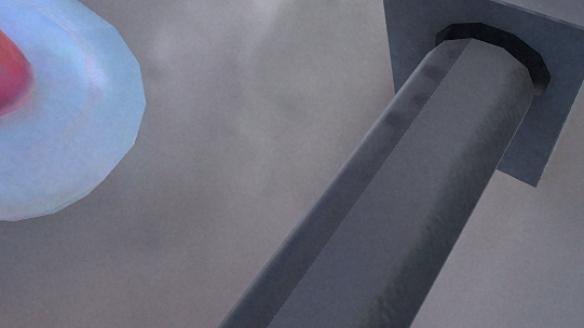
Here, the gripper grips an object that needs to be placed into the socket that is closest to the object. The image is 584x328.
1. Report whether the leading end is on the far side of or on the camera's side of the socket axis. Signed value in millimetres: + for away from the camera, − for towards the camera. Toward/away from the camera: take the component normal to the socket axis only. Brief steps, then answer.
Leading end at (476,80), socket at (488,63)
Gap along the axis ≈ 5.7 mm
Pushed straight in, it lands at (484,68)
Its miss has a component of 6.6 px away from the camera
Scale that way ≈ 1.77 px/mm
Offset = 6.6 / 1.77 = 3.7 mm
Answer: 3.7

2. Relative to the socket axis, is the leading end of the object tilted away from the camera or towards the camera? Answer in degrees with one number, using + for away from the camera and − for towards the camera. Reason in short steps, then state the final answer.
If it were straight, the object would be seen about 57° from end-on
It's seen about 45° from end-on
Its rear end leans 57 - 45 = 12° towards the camera, so its leading end points away from the camera
Answer: 12

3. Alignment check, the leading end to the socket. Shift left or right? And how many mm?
0.2 mm right
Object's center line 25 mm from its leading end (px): (445,130)
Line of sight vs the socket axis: 54°
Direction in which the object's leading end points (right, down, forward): [0.54, -0.65, 0.53]
